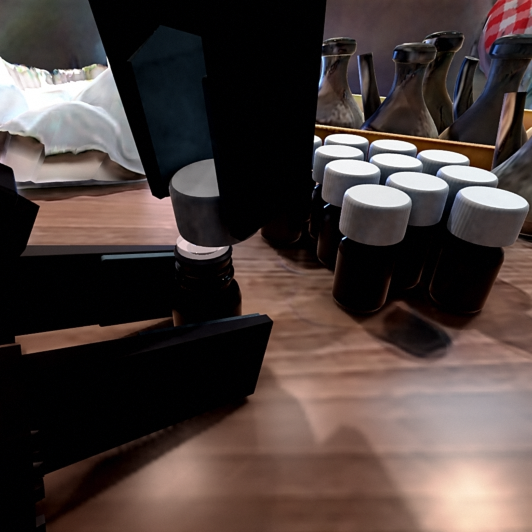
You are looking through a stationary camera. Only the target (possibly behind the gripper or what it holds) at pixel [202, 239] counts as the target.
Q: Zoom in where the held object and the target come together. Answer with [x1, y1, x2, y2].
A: [140, 130, 290, 280]
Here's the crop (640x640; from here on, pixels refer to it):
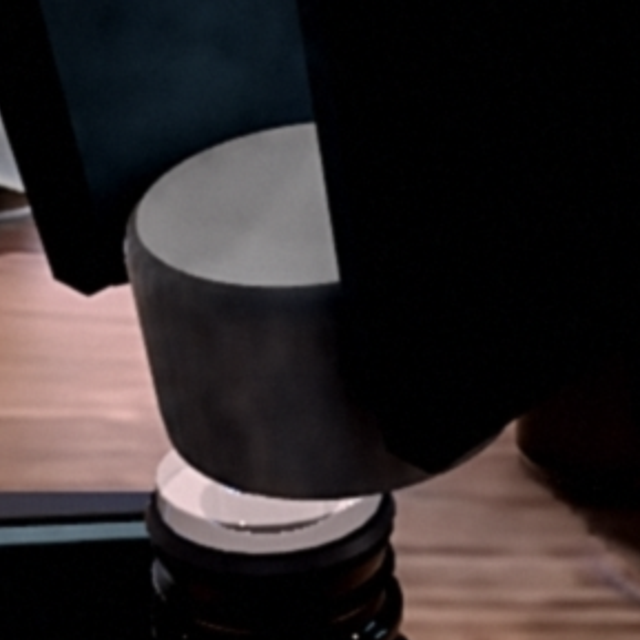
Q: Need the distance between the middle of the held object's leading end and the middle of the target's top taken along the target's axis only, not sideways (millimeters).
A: 5.7 mm
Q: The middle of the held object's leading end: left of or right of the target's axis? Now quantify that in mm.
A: Right, 6.0 mm
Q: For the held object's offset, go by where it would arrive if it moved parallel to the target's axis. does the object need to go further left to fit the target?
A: yes
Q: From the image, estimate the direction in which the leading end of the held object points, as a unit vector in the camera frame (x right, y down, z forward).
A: [0.05, 0.76, 0.64]
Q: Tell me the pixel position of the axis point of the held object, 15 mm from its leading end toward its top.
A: (316, 210)
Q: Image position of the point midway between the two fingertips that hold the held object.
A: (379, 267)
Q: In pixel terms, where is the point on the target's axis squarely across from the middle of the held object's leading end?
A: (264, 401)
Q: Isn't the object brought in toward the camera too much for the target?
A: No
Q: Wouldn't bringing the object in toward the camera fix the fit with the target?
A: Yes
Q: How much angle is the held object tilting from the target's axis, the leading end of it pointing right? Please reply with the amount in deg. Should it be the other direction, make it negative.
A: 6
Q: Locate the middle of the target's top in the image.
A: (269, 469)
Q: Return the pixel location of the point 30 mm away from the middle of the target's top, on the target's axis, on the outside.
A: (241, 68)
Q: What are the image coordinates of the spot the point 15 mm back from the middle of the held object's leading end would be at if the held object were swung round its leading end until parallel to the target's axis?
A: (337, 198)
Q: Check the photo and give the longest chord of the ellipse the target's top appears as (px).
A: 227 px
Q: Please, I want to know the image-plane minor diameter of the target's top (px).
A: 106 px
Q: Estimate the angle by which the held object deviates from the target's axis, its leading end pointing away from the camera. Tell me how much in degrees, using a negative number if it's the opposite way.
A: 7
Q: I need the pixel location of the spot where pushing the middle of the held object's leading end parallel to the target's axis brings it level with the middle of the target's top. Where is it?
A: (348, 459)
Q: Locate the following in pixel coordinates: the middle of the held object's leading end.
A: (345, 392)
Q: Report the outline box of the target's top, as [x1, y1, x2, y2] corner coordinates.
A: [154, 419, 381, 525]
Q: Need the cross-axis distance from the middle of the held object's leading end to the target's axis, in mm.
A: 6.1 mm
